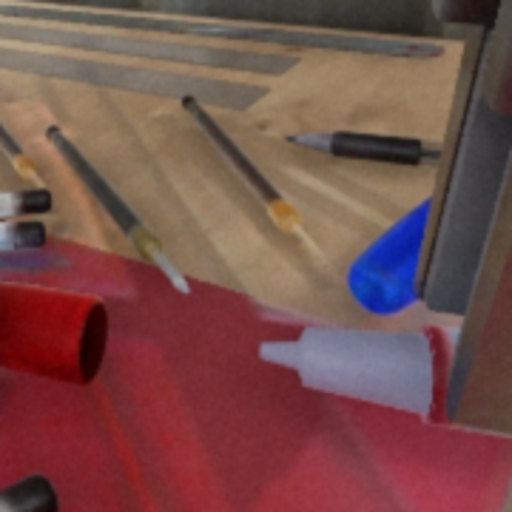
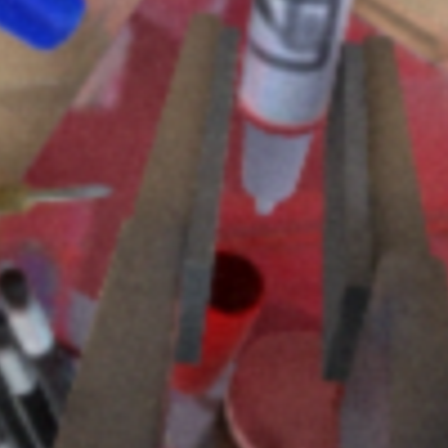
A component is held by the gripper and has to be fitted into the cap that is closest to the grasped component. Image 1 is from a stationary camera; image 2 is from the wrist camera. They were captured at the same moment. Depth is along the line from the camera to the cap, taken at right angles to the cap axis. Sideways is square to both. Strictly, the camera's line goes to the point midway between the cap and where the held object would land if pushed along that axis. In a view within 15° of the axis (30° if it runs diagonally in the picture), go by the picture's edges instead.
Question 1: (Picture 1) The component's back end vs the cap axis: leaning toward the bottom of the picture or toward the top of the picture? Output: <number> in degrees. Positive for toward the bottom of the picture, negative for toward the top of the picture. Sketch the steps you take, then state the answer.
Leading end at (260, 350)
20 mm back along its center line: (393, 370)
If it were straight, that would be at (395, 376)
The difference has a component of 6.7 px toward the top of the picture
At about 6.81 px/mm, that's 6.7 / 6.81 = 1.0 mm
Its back end leans asin(1.0 / 20) = 3° that way, so its leading end points toward the bottom of the picture
So: -3
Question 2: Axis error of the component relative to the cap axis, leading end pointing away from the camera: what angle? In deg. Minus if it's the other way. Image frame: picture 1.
-9
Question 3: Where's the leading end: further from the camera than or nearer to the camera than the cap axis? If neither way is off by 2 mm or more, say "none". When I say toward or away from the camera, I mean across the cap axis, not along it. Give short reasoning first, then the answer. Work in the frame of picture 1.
Picture 1: leading end at (260, 350), cap at (93, 341)
Picture 2: leading end at (263, 210), cap at (227, 282)
Let g be the gap along the axis, d the offset away from picture 1's camera, and s the offset downward in picture 1
s ≈ -4.1 mm
In picture 1 it looks 27.0 mm out along the axis: 0.95 g + 0.33 d = 27.0
In picture 2 it looks 0.7 mm across the axis (right is positive): -0.86 d + 0.51 s = 0.7
Solving: g = 29.5 mm, d = -3.2 mm
So: Nearer
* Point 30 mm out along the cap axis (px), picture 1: (262, 377)
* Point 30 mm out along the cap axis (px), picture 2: (268, 187)
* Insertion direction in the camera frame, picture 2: [-0.26, 0.68, 0.69]
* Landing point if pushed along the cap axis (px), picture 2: (222, 303)
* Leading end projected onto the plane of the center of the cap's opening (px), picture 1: (91, 317)
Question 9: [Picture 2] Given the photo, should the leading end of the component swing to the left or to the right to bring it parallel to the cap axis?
Left
